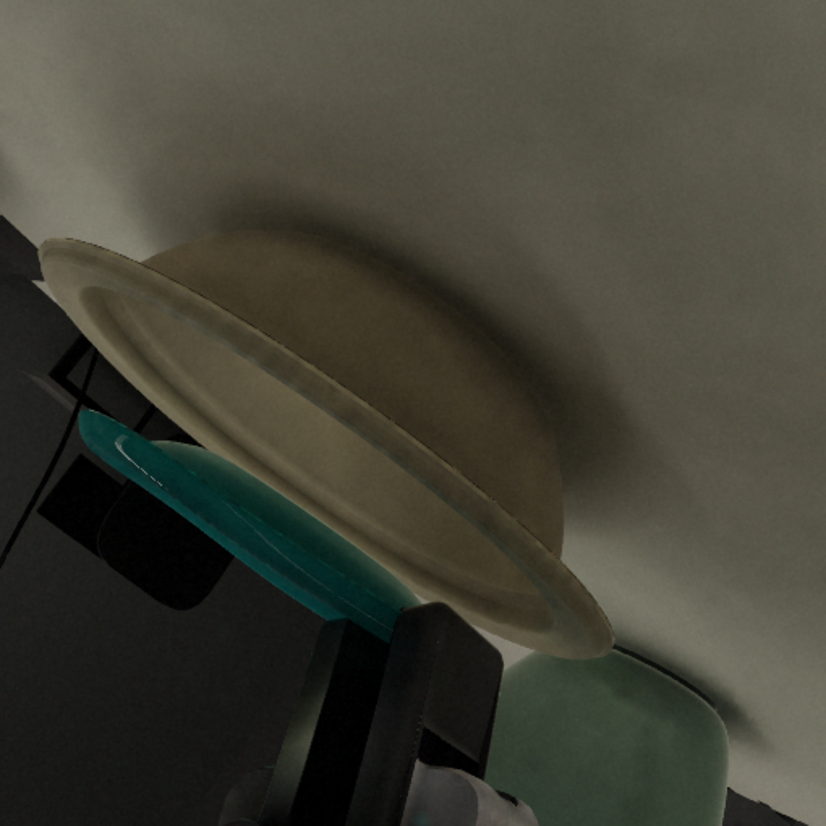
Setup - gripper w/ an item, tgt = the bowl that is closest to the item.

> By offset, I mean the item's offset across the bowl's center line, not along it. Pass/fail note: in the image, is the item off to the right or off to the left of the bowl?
Off to the right
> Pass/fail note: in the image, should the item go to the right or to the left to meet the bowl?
To the left
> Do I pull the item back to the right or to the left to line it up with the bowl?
left
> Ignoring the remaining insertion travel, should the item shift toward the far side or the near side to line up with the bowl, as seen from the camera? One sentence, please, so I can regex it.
It should shift toward the far side.
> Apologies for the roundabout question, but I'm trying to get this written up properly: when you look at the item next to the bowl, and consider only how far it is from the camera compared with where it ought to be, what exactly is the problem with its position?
It's too close to the camera
